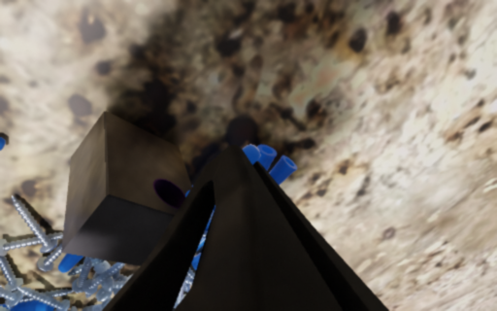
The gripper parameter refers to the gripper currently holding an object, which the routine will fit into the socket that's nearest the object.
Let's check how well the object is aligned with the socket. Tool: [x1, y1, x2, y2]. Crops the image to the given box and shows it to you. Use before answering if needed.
[120, 120, 260, 260]
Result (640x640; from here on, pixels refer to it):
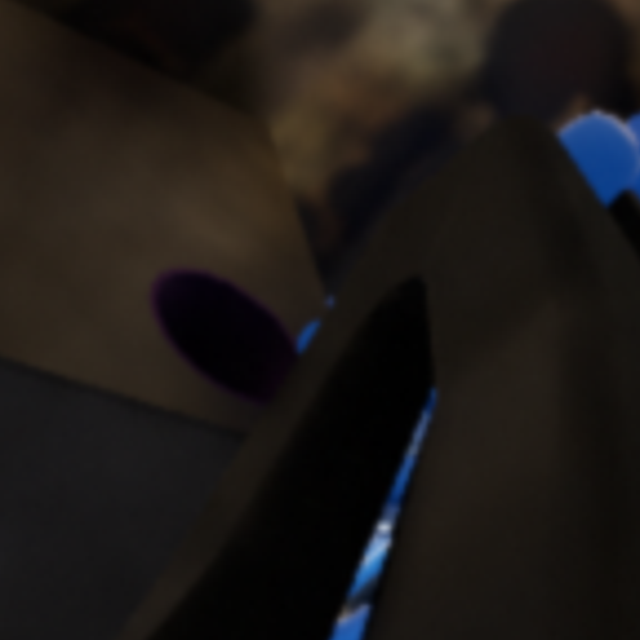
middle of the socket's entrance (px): (231, 335)
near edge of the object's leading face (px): (325, 404)
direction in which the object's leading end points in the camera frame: [-0.71, 0.63, 0.30]
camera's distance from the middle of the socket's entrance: 10.7 cm
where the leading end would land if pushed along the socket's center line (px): (322, 404)
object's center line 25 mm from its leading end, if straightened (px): (571, 135)

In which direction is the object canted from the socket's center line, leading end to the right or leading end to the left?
left

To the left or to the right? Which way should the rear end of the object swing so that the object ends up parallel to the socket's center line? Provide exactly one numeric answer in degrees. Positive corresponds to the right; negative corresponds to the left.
-5
